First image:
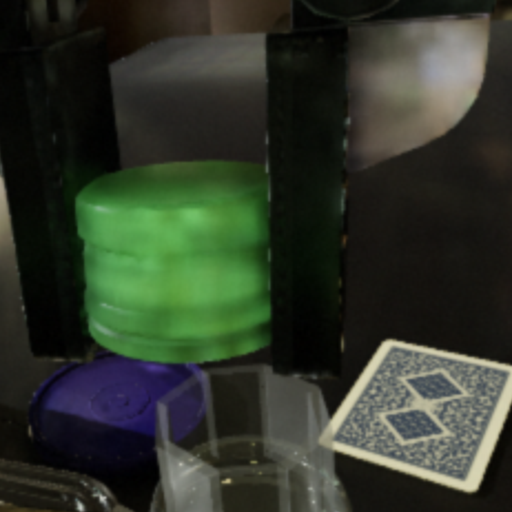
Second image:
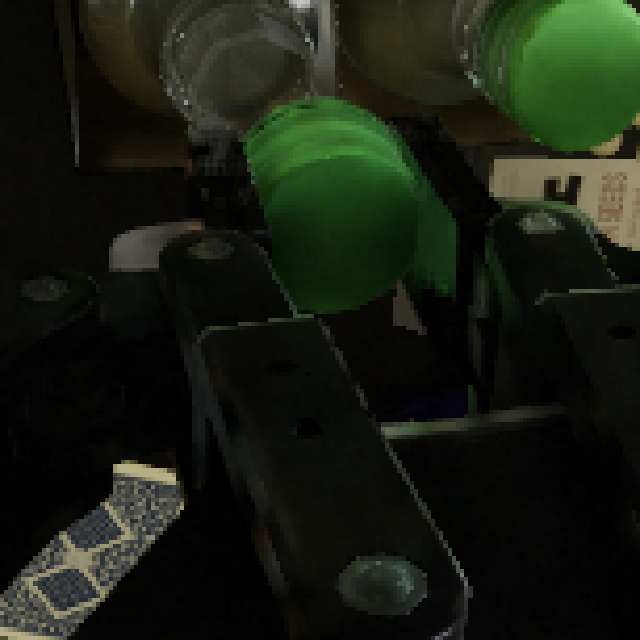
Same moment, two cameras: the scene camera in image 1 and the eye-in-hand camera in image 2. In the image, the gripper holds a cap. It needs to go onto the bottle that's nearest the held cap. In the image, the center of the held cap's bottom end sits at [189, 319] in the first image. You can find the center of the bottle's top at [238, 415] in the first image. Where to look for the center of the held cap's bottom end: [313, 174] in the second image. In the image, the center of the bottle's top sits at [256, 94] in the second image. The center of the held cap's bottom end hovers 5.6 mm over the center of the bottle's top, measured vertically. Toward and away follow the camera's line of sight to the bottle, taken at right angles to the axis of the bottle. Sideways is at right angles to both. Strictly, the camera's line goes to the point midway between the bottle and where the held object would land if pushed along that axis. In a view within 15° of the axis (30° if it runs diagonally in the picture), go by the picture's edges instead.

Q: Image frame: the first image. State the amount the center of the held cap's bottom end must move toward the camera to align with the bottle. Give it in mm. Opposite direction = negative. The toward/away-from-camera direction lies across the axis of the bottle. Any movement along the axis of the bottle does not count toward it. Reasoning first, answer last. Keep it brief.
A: The first image: leading end at [189, 319], bottle at [238, 415]
The second image: leading end at [313, 174], bottle at [256, 94]
Let g be the gap along the axis, d the offset away from the first image's camera, and s the offset to the right in the first image
s ≈ -4.5 mm
In the first image it looks 12.0 mm out along the axis: 0.78 g + 0.63 d + 0.02 s = 12.0
In the second image it looks 14.1 mm out along the axis: 0.31 g + 0.93 d - 0.21 s = 14.1
Solving: g = 5.6 mm, d = 12.3 mm
=> 12.3

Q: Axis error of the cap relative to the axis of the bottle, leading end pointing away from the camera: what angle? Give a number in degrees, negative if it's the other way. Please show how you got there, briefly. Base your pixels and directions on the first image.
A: If it were straight, the cap would be seen about 59° from end-on
It's seen about 67° from end-on
Its back end leans 67 - 59 = 8° away from the camera, so its leading end points toward the camera
=> -8

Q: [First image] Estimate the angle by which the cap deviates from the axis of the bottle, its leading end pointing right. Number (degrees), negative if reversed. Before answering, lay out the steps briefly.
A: Leading end at [189, 319]
10 mm back along its center line: [184, 242]
If it were straight, that would be at [180, 247]
The difference has a component of 4.2 px right
At about 8.47 px/mm, that's 4.2 / 8.47 = 0.5 mm
Its back end leans asin(0.5 / 10) = 3° that way, so its leading end points left
=> -3
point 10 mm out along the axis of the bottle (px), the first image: [231, 340]
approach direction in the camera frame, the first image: [0.15, 0.87, 0.47]
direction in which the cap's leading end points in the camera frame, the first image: [0.09, 0.94, 0.34]
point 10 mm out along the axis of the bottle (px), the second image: [267, 114]
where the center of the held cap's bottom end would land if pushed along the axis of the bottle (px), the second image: [306, 161]
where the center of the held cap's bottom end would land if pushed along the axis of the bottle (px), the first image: [193, 356]

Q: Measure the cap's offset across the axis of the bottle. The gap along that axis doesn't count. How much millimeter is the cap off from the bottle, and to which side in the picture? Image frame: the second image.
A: 1.5 mm to the right
